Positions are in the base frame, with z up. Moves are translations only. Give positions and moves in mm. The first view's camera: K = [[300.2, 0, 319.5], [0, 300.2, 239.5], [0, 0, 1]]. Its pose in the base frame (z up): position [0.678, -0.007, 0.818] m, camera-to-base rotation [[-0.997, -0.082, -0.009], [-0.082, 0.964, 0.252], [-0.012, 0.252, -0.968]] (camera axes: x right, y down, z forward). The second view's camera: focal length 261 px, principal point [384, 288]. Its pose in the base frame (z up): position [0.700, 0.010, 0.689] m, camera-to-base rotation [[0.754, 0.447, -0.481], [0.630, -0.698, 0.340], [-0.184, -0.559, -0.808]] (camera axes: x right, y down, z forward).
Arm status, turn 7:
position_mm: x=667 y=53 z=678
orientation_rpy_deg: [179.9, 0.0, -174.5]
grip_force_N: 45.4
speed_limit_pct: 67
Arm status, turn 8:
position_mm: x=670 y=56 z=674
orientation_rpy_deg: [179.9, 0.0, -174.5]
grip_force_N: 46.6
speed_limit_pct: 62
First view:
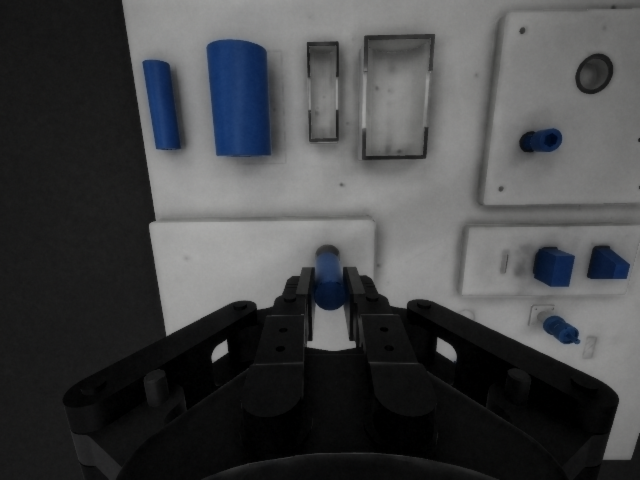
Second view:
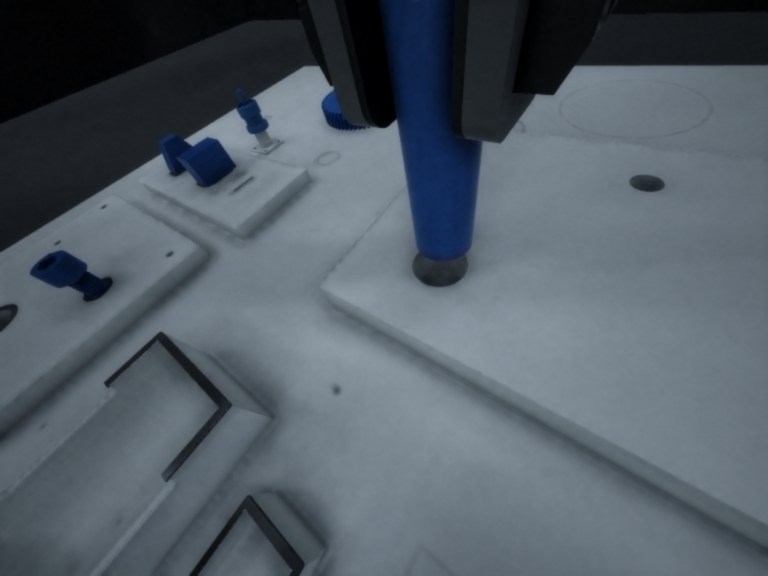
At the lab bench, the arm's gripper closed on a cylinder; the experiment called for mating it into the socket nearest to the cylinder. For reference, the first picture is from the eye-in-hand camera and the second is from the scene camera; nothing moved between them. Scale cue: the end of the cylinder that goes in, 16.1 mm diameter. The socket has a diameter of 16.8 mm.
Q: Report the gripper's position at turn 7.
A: x=667 y=53 z=678

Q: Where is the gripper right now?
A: x=670 y=56 z=674
